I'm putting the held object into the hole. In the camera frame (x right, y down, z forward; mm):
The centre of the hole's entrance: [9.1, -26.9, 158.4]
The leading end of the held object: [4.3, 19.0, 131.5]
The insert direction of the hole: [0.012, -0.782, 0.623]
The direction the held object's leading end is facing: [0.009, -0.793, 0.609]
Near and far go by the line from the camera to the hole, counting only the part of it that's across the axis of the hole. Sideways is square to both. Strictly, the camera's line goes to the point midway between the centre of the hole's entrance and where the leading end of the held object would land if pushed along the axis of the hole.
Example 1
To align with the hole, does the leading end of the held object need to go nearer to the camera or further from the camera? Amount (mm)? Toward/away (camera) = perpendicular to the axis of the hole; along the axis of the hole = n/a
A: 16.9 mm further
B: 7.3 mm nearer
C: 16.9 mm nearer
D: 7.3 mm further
B

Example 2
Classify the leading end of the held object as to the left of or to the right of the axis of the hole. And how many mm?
4.5 mm left

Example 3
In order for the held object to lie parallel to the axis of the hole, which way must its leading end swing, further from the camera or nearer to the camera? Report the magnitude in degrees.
1° further
